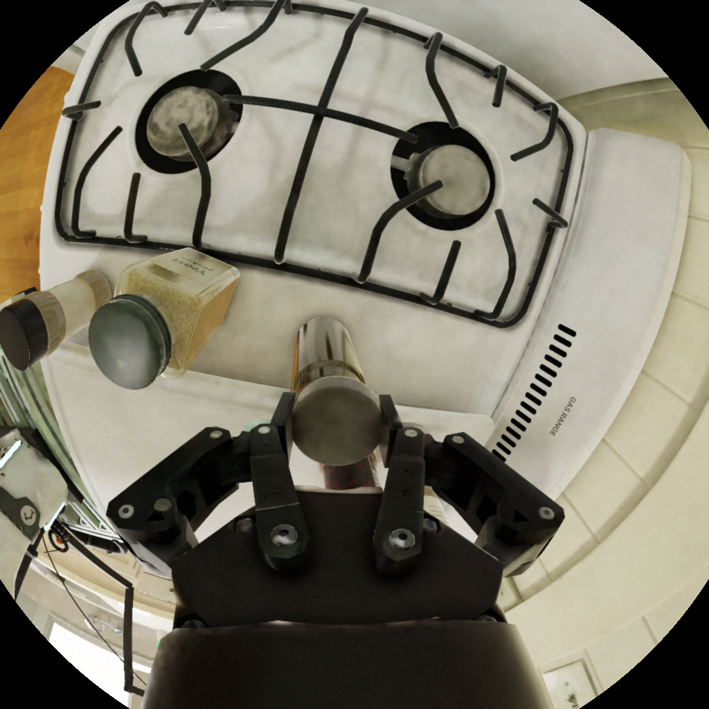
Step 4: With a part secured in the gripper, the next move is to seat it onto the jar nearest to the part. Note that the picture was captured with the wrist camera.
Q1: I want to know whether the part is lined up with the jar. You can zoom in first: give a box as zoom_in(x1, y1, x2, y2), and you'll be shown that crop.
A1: zoom_in(240, 330, 400, 490)
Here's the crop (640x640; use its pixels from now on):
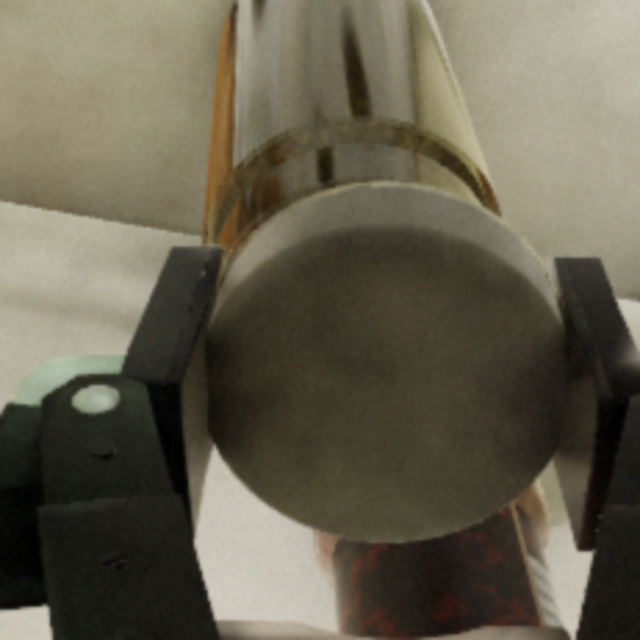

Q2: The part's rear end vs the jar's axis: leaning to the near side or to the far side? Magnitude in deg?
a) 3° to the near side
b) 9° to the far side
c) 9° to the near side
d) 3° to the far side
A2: c

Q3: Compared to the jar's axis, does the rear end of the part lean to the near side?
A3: Yes

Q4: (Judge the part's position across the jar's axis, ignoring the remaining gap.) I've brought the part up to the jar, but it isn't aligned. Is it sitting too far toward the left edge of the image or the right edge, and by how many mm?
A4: The right edge, 3 mm

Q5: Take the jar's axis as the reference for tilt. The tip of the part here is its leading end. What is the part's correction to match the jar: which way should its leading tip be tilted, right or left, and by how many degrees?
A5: Left, 5 degrees

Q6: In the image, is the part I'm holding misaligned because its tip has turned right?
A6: Yes

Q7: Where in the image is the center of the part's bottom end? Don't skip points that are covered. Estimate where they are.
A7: x=386, y=344

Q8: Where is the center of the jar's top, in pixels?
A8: x=361, y=305

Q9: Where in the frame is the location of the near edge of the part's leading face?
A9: x=366, y=180

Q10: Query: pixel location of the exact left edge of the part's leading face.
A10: x=212, y=360

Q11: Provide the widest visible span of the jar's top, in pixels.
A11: 294

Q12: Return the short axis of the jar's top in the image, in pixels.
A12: 236

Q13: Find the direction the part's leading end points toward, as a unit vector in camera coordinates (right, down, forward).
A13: [-0.05, -0.30, 0.95]

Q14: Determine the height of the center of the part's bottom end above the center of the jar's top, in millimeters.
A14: 8

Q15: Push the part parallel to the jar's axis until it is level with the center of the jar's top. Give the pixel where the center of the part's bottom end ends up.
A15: x=380, y=306

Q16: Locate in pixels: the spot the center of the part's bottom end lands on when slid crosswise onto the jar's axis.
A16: x=366, y=343

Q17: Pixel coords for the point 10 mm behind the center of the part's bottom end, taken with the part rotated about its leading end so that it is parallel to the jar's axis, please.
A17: x=394, y=394
